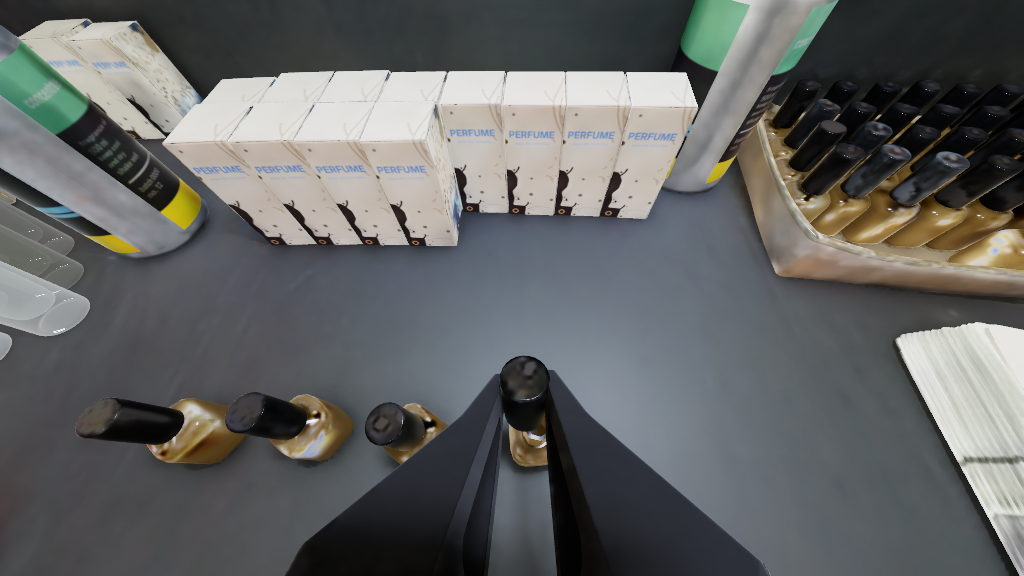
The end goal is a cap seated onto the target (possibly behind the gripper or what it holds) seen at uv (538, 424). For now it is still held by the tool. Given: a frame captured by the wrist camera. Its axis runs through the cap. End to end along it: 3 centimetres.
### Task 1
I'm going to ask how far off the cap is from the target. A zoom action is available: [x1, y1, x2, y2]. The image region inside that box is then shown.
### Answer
[470, 360, 580, 470]
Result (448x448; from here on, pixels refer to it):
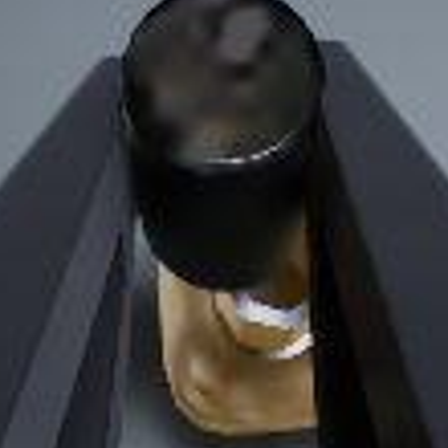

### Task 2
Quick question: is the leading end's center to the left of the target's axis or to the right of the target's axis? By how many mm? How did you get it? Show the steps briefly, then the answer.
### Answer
Leading end at (223, 206), target at (278, 261)
Gap along the axis ≈ 5.7 mm
Pushed straight on, it lands at (223, 217)
Its miss has a component of 53.6 px to the left
Scale that way ≈ 10.42 px/mm
Offset = 53.6 / 10.42 = 5.1 mm
So: Left, 5.1 mm

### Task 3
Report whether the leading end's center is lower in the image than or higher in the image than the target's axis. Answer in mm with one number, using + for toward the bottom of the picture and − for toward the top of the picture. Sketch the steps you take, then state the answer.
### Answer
Leading end at (223, 206), target at (278, 261)
Gap along the axis ≈ 5.7 mm
Pushed straight on, it lands at (223, 217)
Its miss has a component of 44.5 px toward the top of the picture
Scale that way ≈ 11.13 px/mm
Offset = 44.5 / 11.13 = 4.0 mm
So: -4.0

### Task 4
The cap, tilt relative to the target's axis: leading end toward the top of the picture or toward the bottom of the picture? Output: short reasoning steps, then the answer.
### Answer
Leading end at (223, 206)
20 mm back along its center line: (223, 120)
If it were straight, that would be at (224, 160)
The difference has a component of 41.0 px toward the top of the picture
At about 12.78 px/mm, that's 41.0 / 12.78 = 3.2 mm
Its top leans asin(3.2 / 20) = 9° that way, so its leading end points toward the bottom of the picture
So: Down

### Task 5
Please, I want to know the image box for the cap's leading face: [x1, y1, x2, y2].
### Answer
[139, 124, 308, 296]
